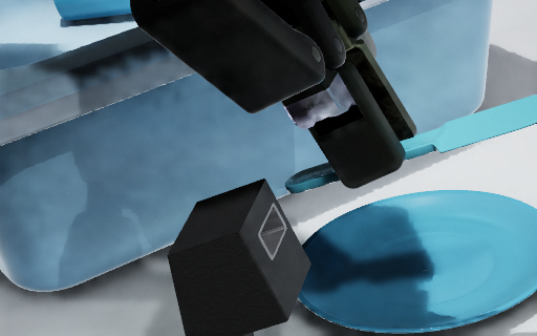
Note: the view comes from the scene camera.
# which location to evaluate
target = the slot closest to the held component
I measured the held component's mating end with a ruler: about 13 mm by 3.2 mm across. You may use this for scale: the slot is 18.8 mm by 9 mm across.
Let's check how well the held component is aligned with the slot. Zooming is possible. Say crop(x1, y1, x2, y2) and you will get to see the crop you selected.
crop(200, 70, 390, 260)
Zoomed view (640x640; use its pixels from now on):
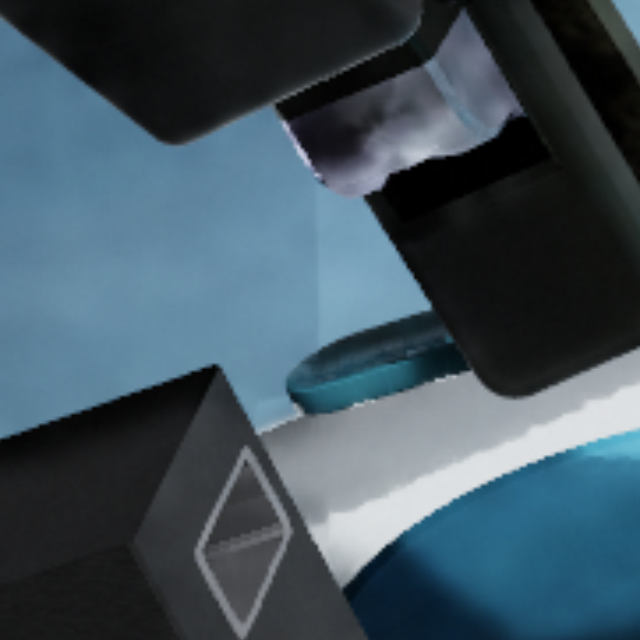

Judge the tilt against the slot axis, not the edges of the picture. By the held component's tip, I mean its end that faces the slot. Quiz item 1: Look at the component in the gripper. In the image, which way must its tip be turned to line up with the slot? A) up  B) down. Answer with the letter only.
B

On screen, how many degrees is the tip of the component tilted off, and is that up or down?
2°, up

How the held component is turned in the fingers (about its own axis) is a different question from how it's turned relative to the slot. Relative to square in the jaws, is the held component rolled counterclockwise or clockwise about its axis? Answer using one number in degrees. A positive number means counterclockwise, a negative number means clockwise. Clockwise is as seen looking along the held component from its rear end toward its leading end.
-3

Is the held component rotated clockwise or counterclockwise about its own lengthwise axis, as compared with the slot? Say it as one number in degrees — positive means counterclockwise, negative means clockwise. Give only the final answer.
-4

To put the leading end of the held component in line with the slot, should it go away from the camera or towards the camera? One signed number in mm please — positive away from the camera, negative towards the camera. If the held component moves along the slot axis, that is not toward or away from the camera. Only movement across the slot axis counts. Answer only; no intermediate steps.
-5.6

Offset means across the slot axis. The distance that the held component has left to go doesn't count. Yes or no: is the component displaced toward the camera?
No

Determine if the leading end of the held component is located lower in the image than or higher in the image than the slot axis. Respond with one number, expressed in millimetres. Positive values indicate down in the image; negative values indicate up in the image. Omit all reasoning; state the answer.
-12.6

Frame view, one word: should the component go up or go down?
down

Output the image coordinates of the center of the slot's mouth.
(244, 541)

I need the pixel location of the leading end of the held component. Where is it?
(292, 388)

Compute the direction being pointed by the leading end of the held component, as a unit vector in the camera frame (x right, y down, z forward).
[-0.87, 0.27, 0.40]

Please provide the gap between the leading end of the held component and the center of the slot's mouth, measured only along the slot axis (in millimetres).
7.5

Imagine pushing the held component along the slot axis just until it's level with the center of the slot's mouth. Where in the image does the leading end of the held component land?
(225, 411)

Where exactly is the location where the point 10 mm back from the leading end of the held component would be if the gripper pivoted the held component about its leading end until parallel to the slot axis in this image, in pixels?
(382, 357)
